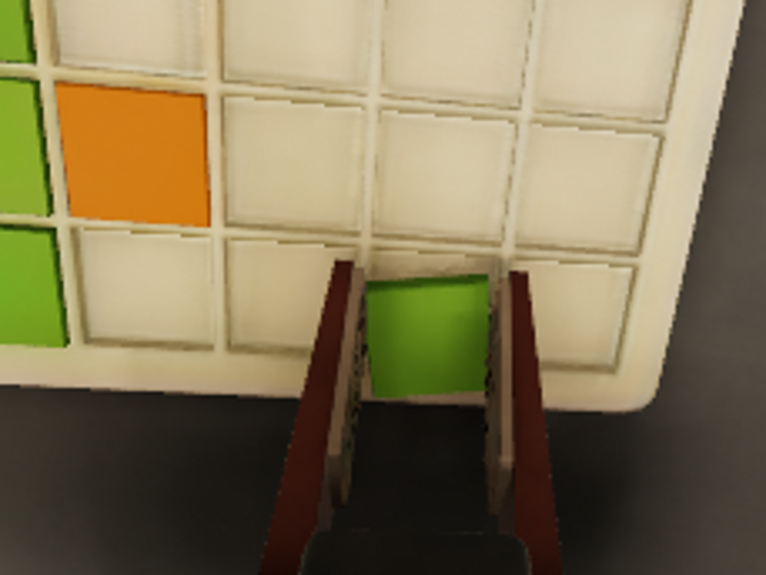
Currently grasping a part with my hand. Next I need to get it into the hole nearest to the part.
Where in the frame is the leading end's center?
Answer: [429, 332]
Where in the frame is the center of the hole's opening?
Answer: [431, 310]
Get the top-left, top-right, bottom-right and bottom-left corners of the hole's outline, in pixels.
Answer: [370, 246], [501, 258], [487, 369], [363, 360]
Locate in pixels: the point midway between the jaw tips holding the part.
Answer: [429, 305]
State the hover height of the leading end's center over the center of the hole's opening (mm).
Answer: 0.7 mm
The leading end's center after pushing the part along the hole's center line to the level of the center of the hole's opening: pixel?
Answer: [429, 331]
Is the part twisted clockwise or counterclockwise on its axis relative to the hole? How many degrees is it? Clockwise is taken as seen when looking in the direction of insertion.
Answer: counterclockwise, 9 degrees
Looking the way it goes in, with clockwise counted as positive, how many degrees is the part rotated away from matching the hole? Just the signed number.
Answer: -9
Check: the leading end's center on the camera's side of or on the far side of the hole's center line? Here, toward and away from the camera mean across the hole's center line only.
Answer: far side
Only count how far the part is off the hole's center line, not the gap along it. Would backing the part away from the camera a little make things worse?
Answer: Yes
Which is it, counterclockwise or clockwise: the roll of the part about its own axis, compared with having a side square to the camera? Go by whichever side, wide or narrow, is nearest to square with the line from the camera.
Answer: counterclockwise
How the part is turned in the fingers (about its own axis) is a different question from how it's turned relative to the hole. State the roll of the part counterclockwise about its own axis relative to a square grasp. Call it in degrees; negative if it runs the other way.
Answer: 8
